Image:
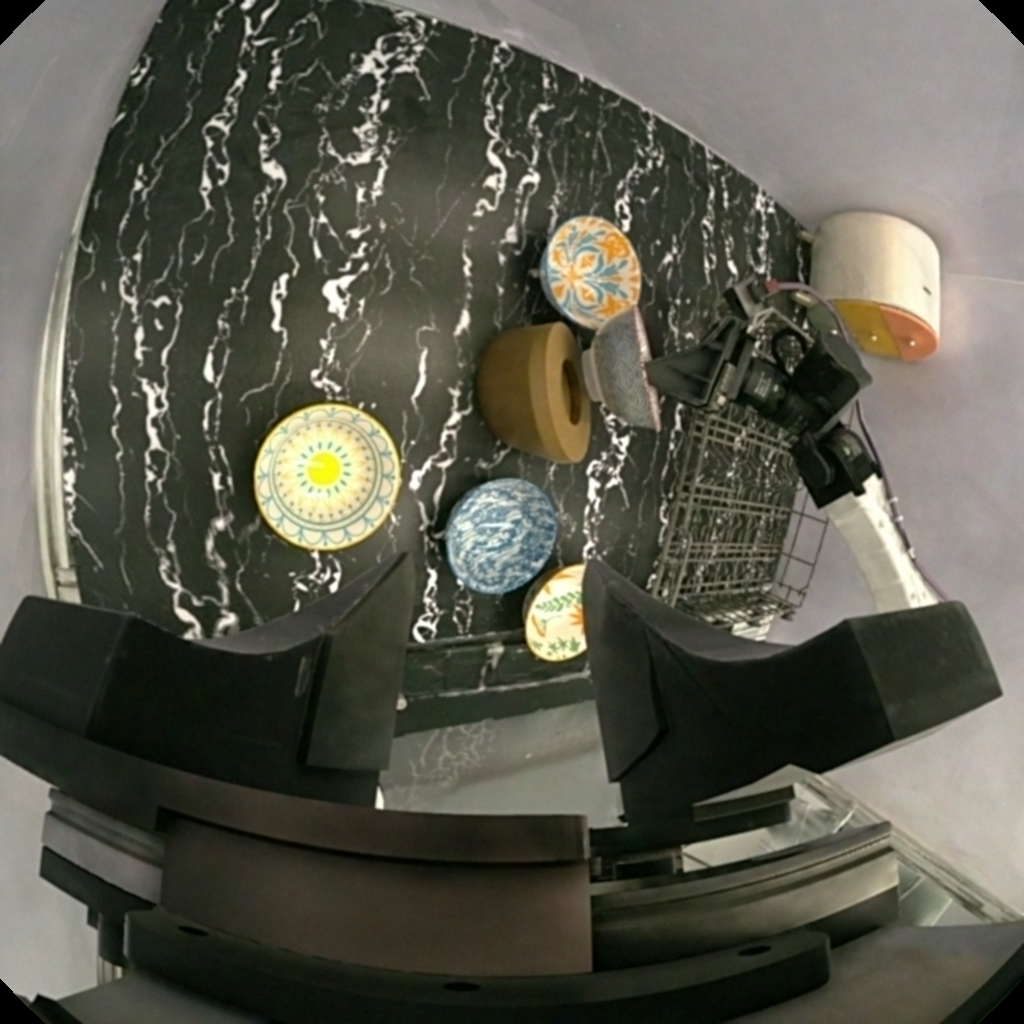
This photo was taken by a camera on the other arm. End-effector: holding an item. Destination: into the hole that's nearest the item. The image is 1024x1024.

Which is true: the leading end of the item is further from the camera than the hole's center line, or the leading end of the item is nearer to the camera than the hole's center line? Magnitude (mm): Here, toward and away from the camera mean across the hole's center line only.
Can't tell exactly from this view: probably between 13 mm further and 27 mm further. I'd look again from closer, or from another side.
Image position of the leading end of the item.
[588, 376]
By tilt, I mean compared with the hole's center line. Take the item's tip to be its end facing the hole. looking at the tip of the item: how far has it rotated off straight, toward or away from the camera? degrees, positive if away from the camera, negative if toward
-3°
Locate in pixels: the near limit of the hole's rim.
[561, 393]
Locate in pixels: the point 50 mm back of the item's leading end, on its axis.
[640, 367]
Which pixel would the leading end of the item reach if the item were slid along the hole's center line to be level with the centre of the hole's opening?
[574, 377]
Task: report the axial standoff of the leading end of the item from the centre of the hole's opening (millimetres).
14 mm
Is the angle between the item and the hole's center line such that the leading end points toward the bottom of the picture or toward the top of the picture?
down
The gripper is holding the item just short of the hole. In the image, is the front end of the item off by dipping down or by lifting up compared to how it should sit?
down
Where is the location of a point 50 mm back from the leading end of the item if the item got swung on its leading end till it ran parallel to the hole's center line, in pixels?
[640, 370]
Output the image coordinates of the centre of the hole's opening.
[571, 391]
